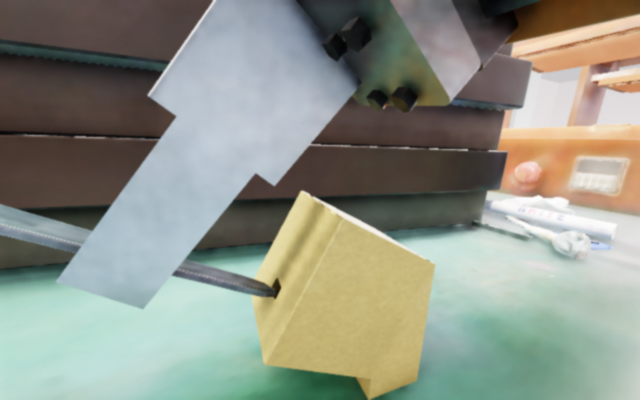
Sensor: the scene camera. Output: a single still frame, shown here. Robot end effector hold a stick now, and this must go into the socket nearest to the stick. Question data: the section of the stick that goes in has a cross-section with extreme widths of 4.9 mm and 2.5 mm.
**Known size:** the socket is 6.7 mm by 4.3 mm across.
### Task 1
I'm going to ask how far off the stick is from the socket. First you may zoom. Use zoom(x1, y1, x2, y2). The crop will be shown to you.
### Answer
zoom(170, 200, 320, 350)
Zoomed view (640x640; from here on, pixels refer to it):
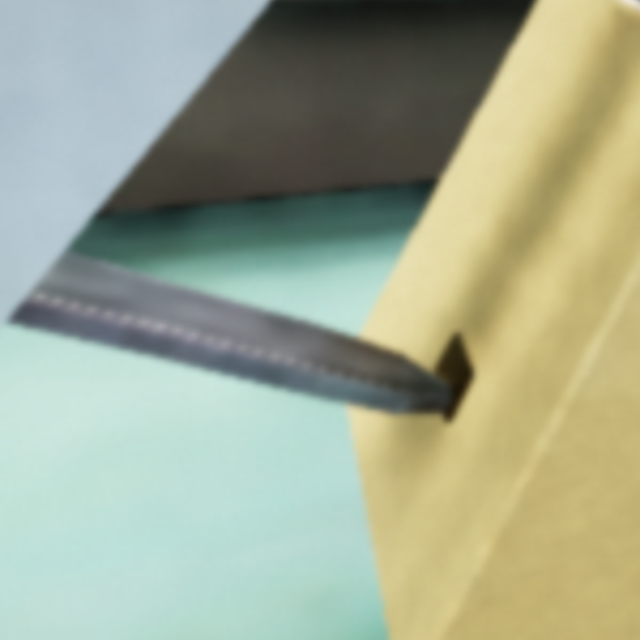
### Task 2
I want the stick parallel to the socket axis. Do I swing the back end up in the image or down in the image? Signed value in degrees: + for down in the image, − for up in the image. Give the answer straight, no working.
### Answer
-1
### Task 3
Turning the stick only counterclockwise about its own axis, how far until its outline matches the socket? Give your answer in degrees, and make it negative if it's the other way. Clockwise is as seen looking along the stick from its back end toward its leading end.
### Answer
+14
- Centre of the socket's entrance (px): [452, 376]
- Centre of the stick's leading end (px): [446, 398]
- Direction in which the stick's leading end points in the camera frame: [0.80, 0.41, 0.43]
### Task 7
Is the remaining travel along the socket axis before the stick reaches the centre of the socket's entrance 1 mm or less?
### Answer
Yes
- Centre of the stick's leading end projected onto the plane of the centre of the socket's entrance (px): [447, 398]
